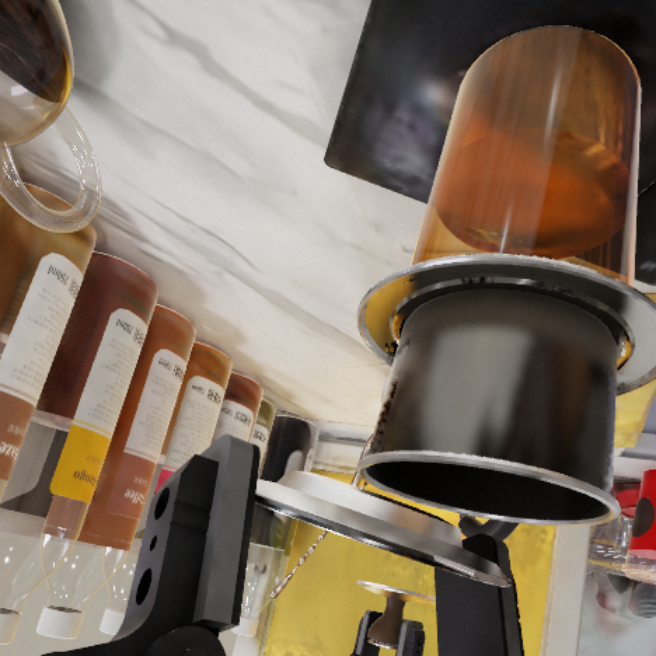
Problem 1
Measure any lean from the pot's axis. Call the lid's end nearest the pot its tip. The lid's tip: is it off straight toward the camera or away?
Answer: Toward, by 6°.

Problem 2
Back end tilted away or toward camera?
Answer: away

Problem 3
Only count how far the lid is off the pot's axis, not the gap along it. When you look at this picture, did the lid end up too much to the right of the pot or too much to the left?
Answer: left

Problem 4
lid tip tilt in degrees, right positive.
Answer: 8

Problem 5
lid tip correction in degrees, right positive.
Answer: -8

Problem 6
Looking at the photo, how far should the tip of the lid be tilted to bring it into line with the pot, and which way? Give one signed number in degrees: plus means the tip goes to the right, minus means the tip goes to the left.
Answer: -8°

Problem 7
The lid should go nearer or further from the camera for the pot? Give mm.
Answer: Further, 29.0 mm.
